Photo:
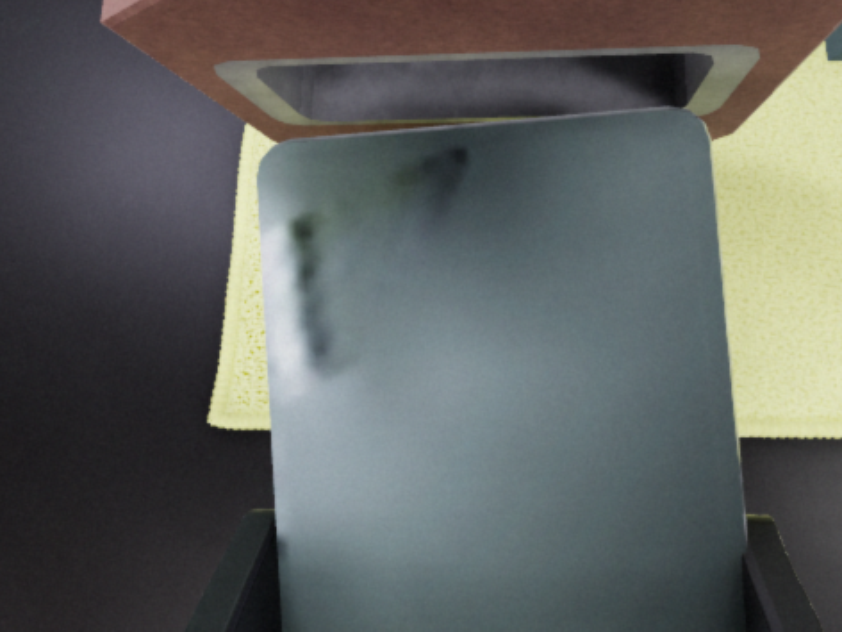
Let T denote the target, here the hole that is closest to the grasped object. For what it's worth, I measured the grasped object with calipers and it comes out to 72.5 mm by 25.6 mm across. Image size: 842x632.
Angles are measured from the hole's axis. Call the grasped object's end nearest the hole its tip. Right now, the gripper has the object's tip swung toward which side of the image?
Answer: Left

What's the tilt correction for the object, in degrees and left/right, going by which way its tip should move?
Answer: 4.8° right

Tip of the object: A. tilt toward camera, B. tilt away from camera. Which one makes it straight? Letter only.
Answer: B

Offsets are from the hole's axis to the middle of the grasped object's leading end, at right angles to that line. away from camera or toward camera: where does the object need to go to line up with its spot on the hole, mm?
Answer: away from camera, 3.5 mm
